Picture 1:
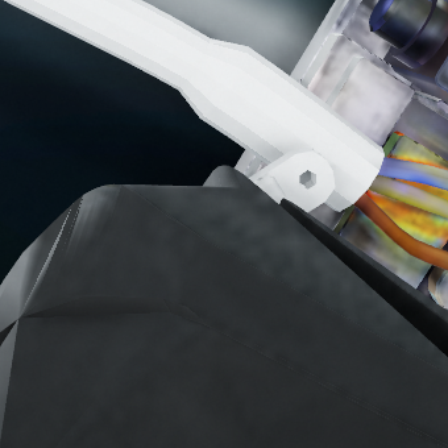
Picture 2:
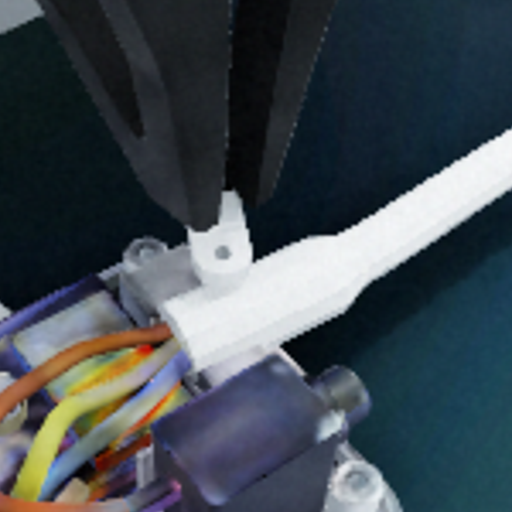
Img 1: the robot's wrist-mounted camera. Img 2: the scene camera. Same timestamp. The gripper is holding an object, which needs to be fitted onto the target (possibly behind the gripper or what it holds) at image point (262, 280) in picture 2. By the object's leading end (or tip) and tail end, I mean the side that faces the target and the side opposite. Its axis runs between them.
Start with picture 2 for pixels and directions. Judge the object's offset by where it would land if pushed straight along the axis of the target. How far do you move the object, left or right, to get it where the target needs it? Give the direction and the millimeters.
7.0 mm right

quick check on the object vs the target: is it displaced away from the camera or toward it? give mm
away from the camera, 7.8 mm

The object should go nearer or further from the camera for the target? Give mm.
Nearer, 7.8 mm.
